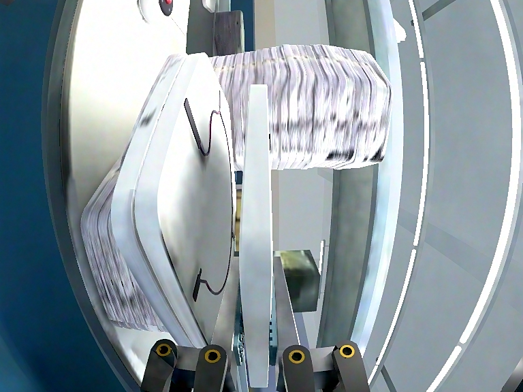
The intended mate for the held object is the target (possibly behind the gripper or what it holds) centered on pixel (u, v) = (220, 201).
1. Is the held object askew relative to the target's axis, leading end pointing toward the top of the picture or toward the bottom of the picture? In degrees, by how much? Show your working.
Leading end at (252,237)
10 mm back along its center line: (263,237)
If it were straight, that would be at (263,236)
The difference has a component of 0.2 px toward the bottom of the picture
At about 1.06 px/mm, that's 0.2 / 1.06 = 0.2 mm
Its tail end leans asin(0.2 / 10) = 1° that way, so its leading end points toward the top of the picture
Final answer: Up, 1 deg
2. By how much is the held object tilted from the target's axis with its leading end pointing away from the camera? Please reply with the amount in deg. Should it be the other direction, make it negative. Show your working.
If it were straight, the held object would be seen about 87° from end-on
It's seen about 88° from end-on
Its tail end leans 88 - 87 = 1° further from the camera, so its leading end points nearer to the camera
Final answer: -1
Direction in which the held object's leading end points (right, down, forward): [-1.00, 0.00, 0.00]
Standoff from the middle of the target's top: 30.7 mm
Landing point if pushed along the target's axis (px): (220,237)
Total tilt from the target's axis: 1 deg
